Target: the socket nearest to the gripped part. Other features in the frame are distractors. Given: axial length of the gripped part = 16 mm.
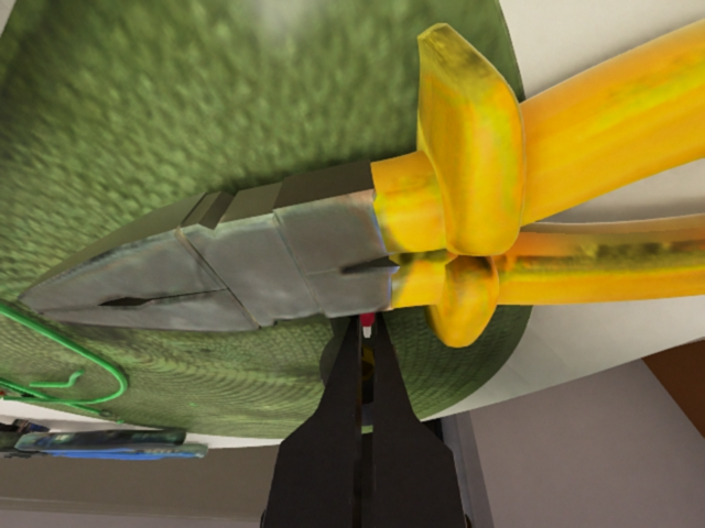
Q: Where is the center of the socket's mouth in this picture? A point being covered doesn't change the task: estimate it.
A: (359, 361)

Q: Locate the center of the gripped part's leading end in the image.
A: (367, 335)

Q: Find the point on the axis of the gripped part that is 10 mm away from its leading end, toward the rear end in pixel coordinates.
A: (366, 319)

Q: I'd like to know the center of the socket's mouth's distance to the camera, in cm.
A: 8.2 cm

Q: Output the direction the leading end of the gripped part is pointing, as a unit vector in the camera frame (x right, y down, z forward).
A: [0.06, 0.66, 0.75]

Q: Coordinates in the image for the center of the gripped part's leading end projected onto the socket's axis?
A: (358, 357)

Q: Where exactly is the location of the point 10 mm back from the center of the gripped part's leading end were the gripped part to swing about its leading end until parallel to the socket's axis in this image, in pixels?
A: (365, 317)

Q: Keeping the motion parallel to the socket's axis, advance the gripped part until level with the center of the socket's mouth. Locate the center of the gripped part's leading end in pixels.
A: (367, 339)

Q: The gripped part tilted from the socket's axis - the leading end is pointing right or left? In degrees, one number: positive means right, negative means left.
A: -1.4

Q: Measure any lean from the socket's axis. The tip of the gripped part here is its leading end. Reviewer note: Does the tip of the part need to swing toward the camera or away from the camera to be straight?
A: The tip needs to swing 4.4° toward the camera.

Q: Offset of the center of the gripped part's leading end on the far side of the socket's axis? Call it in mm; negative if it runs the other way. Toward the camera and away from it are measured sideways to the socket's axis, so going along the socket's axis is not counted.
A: 7

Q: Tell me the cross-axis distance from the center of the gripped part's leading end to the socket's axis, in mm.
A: 8 mm
